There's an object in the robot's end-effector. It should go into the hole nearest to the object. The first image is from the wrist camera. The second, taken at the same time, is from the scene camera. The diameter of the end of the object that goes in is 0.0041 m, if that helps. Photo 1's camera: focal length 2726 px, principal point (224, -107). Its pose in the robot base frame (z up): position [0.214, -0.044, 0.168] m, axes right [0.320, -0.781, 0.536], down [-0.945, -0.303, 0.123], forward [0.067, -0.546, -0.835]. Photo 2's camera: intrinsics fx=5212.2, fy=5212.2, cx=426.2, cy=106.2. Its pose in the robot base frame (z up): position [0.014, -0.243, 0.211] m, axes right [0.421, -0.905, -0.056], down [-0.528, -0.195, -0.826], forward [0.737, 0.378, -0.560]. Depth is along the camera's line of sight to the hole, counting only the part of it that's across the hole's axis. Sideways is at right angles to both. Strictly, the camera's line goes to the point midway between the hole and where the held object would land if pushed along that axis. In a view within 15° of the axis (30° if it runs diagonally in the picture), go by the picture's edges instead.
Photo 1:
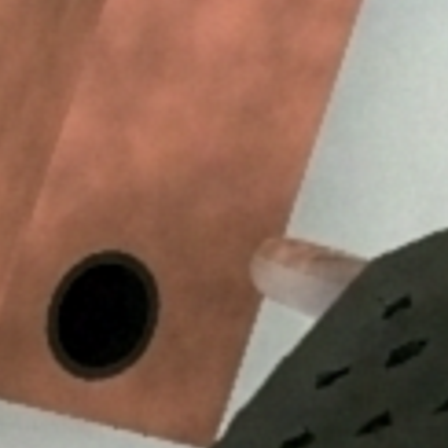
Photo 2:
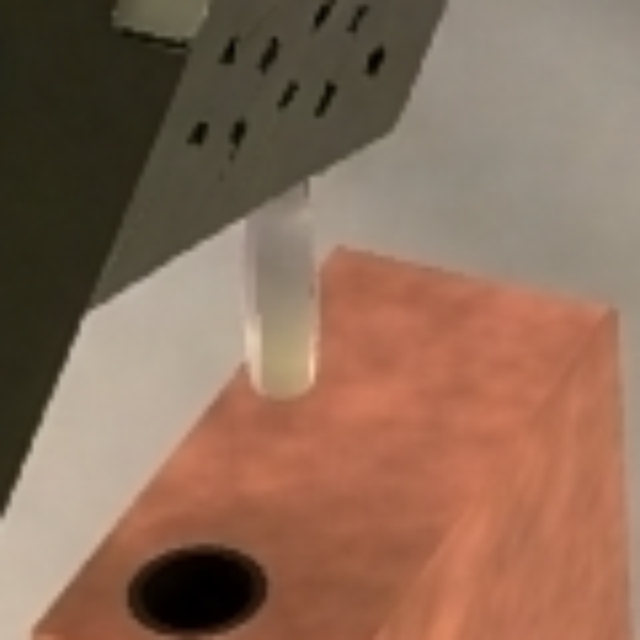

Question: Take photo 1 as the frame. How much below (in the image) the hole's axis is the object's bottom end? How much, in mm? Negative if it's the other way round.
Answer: -6.5
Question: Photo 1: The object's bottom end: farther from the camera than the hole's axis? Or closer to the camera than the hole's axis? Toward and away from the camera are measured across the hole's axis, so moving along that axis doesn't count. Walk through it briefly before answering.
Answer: Photo 1: leading end at (268, 265), hole at (103, 315)
Photo 2: leading end at (282, 389), hole at (197, 591)
Let g be the gap along the axis, d the offset away from photo 1's camera, and s the offset downward in photo 1
s ≈ -6.5 mm
In photo 1 it looks 6.9 mm out along the axis: 0.56 g + 0.83 d + 0.03 s = 6.9
In photo 2 it looks 10.1 mm out along the axis: 0.78 g - 0.39 d - 0.5 s = 10.1
Solving: g = 9.8 mm, d = 2.0 mm
Final answer: Farther
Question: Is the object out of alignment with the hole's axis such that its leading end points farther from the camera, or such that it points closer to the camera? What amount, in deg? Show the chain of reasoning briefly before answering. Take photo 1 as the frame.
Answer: If it were straight, the object would be seen about 37° from end-on
It's seen about 38° from end-on
Its tail end leans 38 - 37 = 1° farther from the camera, so its leading end points closer to the camera
Final answer: Closer, 1°
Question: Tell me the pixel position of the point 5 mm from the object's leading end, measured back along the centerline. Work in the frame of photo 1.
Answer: (323, 280)
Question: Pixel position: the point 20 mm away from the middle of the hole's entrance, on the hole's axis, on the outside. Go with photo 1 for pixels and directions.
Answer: (296, 413)
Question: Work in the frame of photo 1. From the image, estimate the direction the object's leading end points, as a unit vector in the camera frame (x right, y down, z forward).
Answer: [-0.58, -0.06, 0.81]
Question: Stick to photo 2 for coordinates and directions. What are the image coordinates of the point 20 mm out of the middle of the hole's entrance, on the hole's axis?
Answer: (165, 287)
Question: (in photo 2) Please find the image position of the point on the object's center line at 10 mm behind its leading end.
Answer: (280, 228)
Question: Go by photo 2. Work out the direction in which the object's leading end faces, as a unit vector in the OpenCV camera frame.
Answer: [0.00, 0.86, 0.52]
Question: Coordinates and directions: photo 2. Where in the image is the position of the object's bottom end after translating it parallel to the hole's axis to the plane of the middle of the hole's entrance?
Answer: (295, 534)
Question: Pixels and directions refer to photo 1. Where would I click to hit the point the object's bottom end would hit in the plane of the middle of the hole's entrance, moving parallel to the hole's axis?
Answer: (176, 225)
